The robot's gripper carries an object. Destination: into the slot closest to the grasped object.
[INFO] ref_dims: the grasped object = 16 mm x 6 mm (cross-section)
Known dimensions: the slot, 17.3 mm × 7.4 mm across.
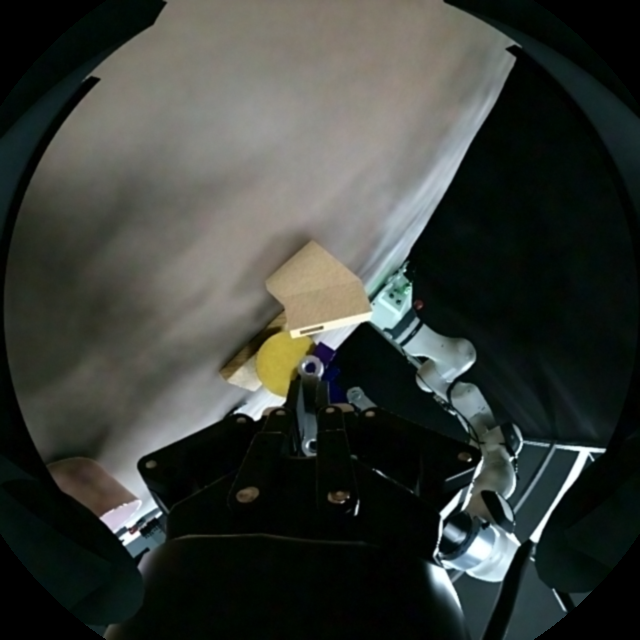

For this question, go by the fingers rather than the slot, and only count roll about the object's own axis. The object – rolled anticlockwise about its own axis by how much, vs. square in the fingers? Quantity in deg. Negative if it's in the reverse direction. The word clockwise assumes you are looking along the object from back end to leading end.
+10
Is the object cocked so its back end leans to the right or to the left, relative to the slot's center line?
Left
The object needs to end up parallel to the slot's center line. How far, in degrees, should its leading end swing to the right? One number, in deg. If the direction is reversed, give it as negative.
-11
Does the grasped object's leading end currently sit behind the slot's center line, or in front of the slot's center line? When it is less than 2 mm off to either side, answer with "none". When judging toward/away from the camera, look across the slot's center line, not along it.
In front
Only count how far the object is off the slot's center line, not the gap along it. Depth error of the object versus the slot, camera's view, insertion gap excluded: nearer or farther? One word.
nearer
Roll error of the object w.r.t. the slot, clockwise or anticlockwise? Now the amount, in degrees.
12° anticlockwise
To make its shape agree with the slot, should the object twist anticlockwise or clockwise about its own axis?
Clockwise
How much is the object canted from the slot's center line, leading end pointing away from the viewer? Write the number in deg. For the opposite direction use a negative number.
-9
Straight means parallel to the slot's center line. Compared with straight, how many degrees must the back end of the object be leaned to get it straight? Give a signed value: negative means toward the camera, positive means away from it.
-9°
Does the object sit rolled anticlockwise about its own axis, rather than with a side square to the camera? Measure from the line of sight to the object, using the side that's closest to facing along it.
Yes
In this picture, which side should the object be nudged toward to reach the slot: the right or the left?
It should be nudged toward the right.
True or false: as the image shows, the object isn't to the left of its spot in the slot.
False
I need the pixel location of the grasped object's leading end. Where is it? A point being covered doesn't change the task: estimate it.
(310, 355)
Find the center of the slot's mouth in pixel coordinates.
(311, 330)
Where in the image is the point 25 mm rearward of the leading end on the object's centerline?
(311, 393)
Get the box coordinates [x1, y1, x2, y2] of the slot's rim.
[299, 325, 323, 334]
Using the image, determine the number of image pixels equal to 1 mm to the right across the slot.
1.4
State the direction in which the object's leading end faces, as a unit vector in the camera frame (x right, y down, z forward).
[-0.05, -0.96, 0.26]
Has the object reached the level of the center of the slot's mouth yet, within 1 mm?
No
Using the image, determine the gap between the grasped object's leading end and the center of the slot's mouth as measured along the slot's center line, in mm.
20.3
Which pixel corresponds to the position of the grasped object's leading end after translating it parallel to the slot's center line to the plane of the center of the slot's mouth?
(303, 328)
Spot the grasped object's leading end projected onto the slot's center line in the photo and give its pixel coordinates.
(318, 356)
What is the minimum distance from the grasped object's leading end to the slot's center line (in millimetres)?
8.9
